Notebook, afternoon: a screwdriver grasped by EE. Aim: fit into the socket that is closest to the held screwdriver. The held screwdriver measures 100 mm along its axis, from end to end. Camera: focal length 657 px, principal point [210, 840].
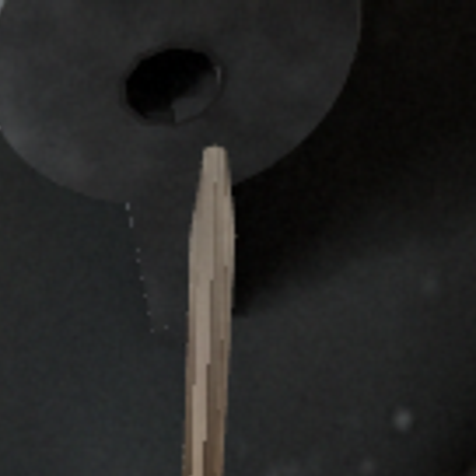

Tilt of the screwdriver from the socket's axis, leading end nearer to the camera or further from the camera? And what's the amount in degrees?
8 deg nearer
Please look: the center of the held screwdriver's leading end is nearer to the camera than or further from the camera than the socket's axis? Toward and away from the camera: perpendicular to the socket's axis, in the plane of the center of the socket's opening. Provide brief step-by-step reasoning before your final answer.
Leading end at [216, 144], socket at [172, 87]
Gap along the axis ≈ 3.2 mm
Pushed straight in, it lands at [211, 96]
Its miss has a component of 16.6 px further from the camera
Scale that way ≈ 9.39 px/mm
Offset = 16.6 / 9.39 = 1.8 mm
Final answer: further
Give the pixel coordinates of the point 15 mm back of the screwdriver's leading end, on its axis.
[207, 360]
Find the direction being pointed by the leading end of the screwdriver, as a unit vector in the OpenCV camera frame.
[0.05, -0.89, -0.45]
